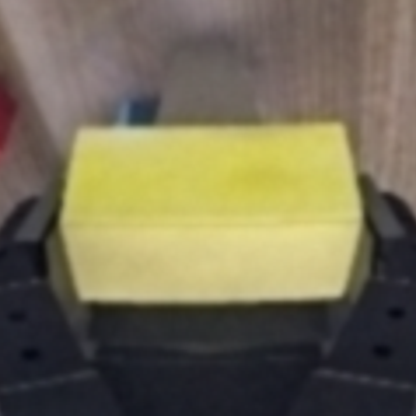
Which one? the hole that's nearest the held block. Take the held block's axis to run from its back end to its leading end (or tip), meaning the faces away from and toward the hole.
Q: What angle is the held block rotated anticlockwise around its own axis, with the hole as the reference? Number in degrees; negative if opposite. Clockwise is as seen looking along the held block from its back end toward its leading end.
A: 0

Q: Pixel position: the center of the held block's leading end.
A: [210, 254]

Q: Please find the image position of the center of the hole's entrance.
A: [209, 284]

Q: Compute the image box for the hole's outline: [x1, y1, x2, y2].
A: [72, 229, 347, 339]

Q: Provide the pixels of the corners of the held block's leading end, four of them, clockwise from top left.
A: [93, 209], [327, 205], [343, 300], [78, 303]

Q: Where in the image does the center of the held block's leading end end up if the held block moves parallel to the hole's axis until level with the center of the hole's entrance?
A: [210, 278]

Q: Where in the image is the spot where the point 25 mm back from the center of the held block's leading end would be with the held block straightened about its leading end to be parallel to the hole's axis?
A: [211, 185]
